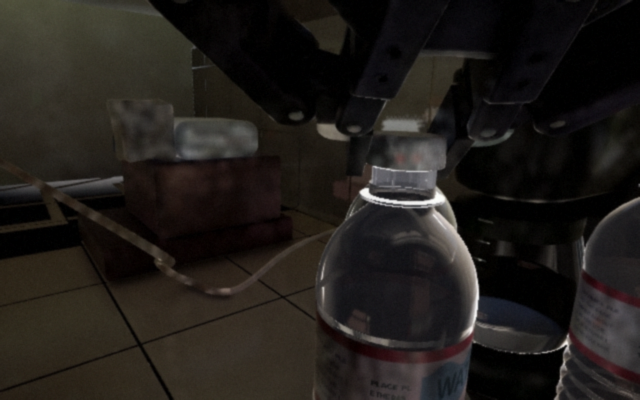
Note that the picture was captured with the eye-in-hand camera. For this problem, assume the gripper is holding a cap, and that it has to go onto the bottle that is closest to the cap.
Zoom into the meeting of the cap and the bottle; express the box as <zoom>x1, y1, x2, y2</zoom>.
<zoom>350, 80, 480, 210</zoom>
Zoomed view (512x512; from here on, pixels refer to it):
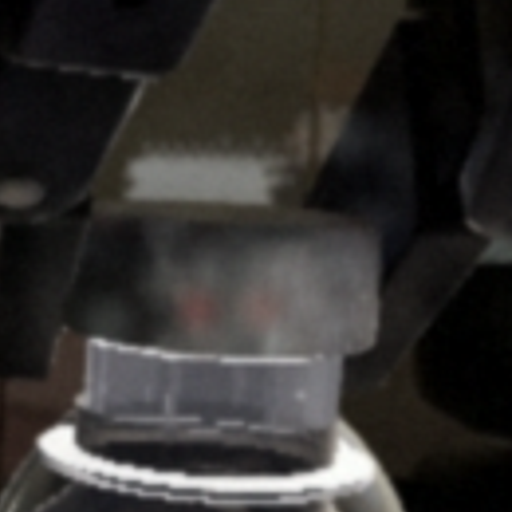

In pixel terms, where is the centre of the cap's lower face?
(210, 331)

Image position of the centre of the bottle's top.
(211, 341)

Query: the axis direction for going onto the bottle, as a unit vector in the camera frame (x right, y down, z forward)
[-0.03, 0.97, 0.24]

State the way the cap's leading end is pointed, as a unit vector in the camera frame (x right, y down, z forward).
[-0.04, 0.97, 0.25]

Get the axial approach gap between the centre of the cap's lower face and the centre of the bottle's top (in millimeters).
0.9 mm

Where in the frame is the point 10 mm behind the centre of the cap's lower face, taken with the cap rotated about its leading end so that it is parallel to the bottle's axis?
(219, 226)

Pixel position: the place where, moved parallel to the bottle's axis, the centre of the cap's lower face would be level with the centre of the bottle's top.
(210, 340)

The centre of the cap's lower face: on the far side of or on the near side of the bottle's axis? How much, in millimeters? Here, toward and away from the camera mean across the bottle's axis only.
Hard to tell from this view: probably between 7.0 mm to the near side and 4.0 mm to the far side. I'd look again from closer, or from another side.

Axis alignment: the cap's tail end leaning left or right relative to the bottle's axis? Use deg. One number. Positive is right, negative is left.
+1
